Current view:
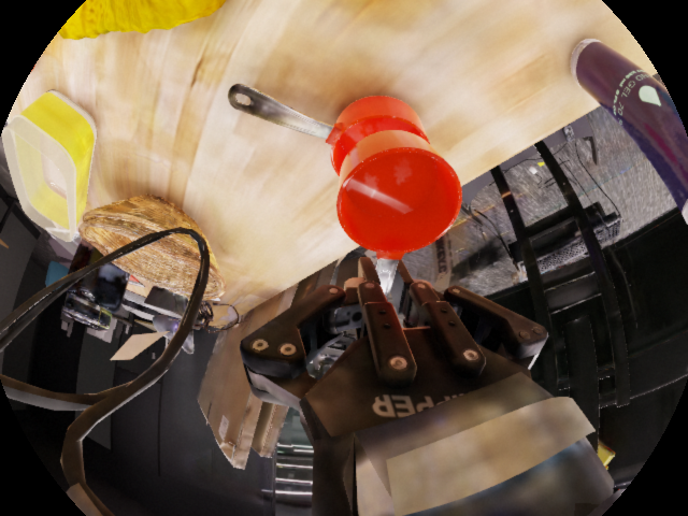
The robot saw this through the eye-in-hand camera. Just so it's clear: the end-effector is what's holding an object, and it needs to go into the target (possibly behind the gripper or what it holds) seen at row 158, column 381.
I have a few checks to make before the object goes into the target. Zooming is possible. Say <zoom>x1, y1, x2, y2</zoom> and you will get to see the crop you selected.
<zoom>280, 0, 560, 280</zoom>
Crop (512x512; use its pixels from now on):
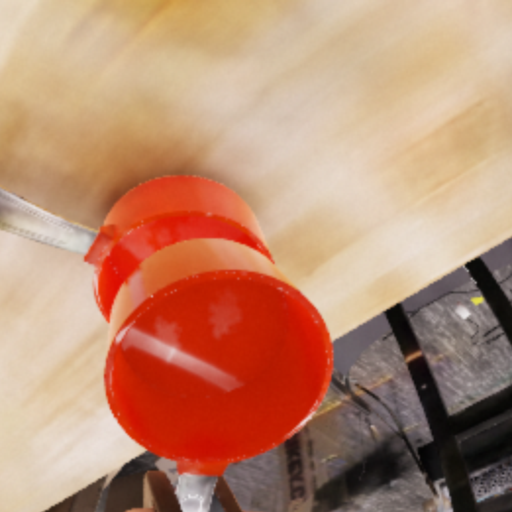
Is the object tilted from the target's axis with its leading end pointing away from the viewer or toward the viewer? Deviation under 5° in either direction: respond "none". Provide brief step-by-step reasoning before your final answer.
If it were straight, the object would be seen about 44° from end-on
It's seen about 29° from end-on
Its back end leans 44 - 29 = 15° toward the viewer, so its leading end points away from the viewer
Final answer: away
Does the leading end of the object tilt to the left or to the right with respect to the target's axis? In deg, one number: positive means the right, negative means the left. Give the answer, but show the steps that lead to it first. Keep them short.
Leading end at [203, 325]
30 mm back along its center line: [222, 377]
If it were straight, that would be at [211, 399]
The difference has a component of 12.2 px to the right
At about 3.64 px/mm, that's 12.2 / 3.64 = 3.4 mm
Its back end leans asin(3.4 / 30) = 7° that way, so its leading end points to the left
Final answer: -7
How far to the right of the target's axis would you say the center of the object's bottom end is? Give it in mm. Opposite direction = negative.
5.0
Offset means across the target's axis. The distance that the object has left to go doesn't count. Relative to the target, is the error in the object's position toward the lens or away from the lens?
Toward the lens
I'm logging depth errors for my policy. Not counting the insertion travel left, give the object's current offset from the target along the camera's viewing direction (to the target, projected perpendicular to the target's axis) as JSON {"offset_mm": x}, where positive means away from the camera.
{"offset_mm": -13.6}
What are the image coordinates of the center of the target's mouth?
[186, 291]
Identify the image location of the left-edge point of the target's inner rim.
[99, 300]
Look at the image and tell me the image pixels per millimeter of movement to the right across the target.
2.5
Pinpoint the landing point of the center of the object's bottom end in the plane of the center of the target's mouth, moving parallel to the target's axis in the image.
[196, 262]
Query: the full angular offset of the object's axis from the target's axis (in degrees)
17°
